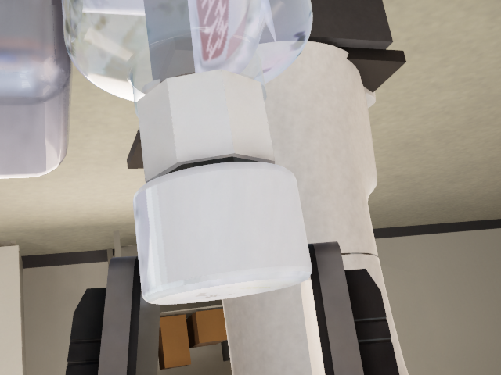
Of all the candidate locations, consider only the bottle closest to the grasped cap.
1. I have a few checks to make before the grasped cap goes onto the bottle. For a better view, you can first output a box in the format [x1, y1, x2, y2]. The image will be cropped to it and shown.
[70, 100, 330, 360]
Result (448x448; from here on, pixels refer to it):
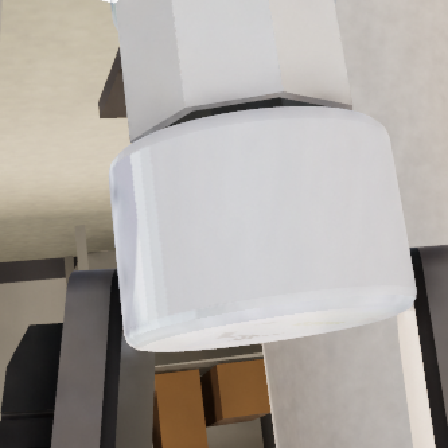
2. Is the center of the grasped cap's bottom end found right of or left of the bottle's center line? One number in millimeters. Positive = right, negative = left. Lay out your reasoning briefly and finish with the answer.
Leading end at (249, 148), bottle at (248, 138)
Gap along the axis ≈ 1.3 mm
Pushed straight on, it lands at (247, 138)
Its miss has a component of 0.3 px left
Scale that way ≈ 8.45 px/mm
Offset = 0.3 / 8.45 = 0.0 mm
Final answer: 0.0
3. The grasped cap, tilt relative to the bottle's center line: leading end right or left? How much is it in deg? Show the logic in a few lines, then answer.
Leading end at (249, 148)
20 mm back along its center line: (272, 317)
If it were straight, that would be at (272, 316)
The difference has a component of 0.4 px left
At about 8.9 px/mm, that's 0.4 / 8.9 = 0.0 mm
Its rear end leans asin(0.0 / 20) = 0° that way
Final answer: 0°
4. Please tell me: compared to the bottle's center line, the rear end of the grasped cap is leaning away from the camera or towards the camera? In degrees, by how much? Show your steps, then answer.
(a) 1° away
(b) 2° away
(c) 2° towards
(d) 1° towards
If it were straight, the grasped cap would be seen about 72° from end-on
It's seen about 74° from end-on
Its rear end leans 74 - 72 = 2° away from the camera, so its leading end points towards the camera
Final answer: b
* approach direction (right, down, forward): [-0.15, -0.94, 0.30]
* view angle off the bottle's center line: 71°
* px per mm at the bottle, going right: 8.4
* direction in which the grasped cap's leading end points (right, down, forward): [-0.15, -0.95, 0.26]
